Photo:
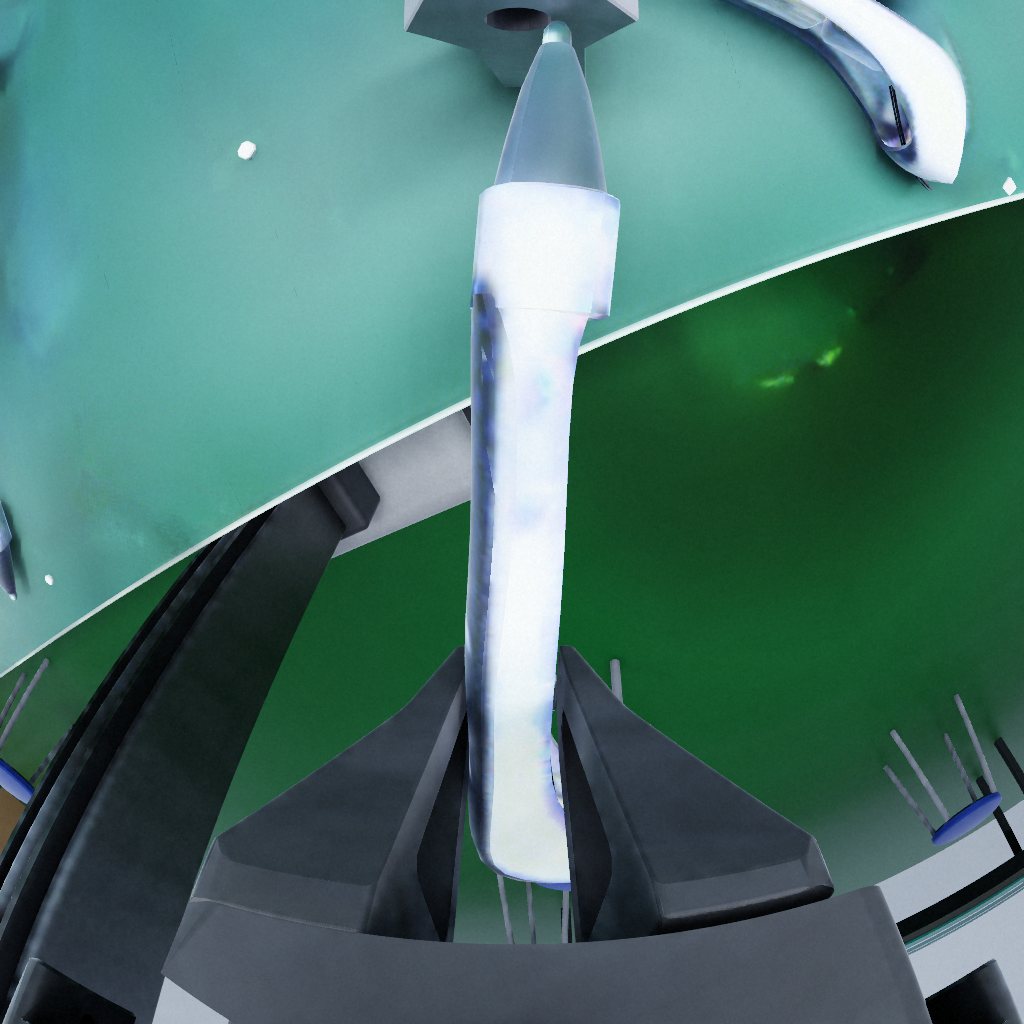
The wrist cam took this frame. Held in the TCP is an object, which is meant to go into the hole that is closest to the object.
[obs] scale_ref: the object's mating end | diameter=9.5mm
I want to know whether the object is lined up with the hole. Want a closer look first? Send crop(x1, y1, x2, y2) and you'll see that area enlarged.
crop(390, 0, 670, 280)
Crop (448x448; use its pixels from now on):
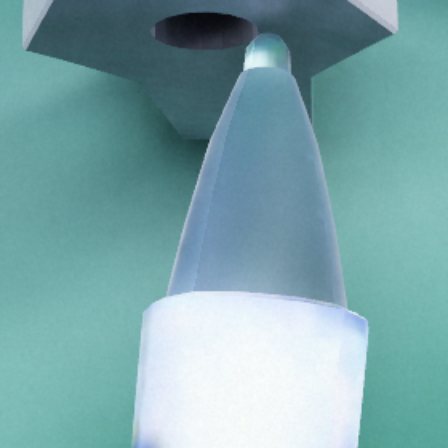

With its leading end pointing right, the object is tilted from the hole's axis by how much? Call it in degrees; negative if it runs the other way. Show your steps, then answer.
Leading end at (267, 38)
30 mm back along its center line: (265, 290)
If it were straight, that would be at (267, 300)
The difference has a component of 3.0 px left
At about 10.27 px/mm, that's 3.0 / 10.27 = 0.3 mm
Its rear end leans asin(0.3 / 30) = 1° that way, so its leading end points right
Final answer: 1

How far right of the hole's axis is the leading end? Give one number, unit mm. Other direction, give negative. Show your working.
Leading end at (267, 38), hole at (204, 31)
Gap along the axis ≈ 2.6 mm
Pushed straight in, it lands at (267, 18)
Its miss has a component of 63.3 px right
Scale that way ≈ 9.76 px/mm
Offset = 63.3 / 9.76 = 6.5 mm
Final answer: 6.5

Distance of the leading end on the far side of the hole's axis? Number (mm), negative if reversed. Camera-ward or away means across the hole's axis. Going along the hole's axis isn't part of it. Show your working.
Leading end at (267, 38), hole at (204, 31)
Gap along the axis ≈ 2.6 mm
Pushed straight in, it lands at (267, 18)
Its miss has a component of 14.2 px towards the camera
Scale that way ≈ 3.47 px/mm
Offset = 14.2 / 3.47 = 4.1 mm
Final answer: -4.1

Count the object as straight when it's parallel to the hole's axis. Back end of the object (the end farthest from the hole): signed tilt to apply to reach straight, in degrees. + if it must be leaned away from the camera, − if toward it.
10°

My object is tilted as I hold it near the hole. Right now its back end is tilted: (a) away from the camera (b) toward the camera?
b

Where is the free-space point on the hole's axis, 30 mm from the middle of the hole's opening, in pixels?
(203, 280)

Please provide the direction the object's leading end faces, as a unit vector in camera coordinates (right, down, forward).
[0.02, -0.94, -0.34]

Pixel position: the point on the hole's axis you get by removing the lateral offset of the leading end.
(204, 51)
